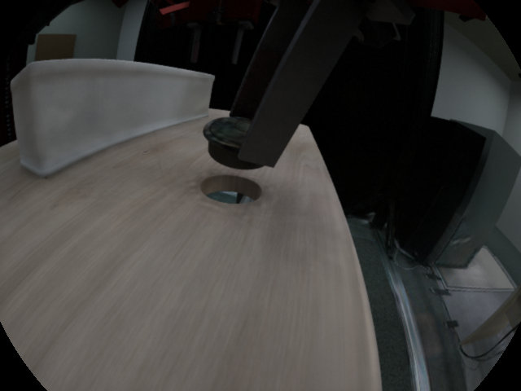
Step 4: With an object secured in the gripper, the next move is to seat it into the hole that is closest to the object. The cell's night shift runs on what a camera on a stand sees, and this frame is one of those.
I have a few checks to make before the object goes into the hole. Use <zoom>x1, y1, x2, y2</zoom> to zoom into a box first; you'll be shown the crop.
<zoom>170, 110, 300, 240</zoom>
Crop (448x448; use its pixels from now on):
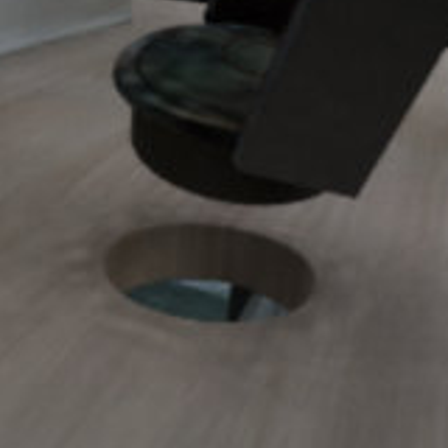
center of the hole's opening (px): (210, 264)
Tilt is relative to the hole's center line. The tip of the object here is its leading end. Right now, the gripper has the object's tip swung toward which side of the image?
Left
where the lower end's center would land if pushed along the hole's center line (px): (223, 266)
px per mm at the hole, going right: 4.8
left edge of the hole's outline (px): (104, 253)
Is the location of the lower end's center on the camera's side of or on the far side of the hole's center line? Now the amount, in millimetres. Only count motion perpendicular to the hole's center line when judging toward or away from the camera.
0.1 mm to the far side
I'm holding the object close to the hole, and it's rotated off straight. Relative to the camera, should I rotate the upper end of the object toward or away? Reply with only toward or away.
away
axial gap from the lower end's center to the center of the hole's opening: 27.5 mm
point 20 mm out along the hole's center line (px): (220, 175)
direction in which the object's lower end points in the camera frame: [-0.21, 0.71, 0.67]
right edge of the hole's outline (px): (316, 277)
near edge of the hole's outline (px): (203, 320)
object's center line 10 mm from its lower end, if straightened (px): (246, 91)
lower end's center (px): (239, 140)
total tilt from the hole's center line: 14.7°
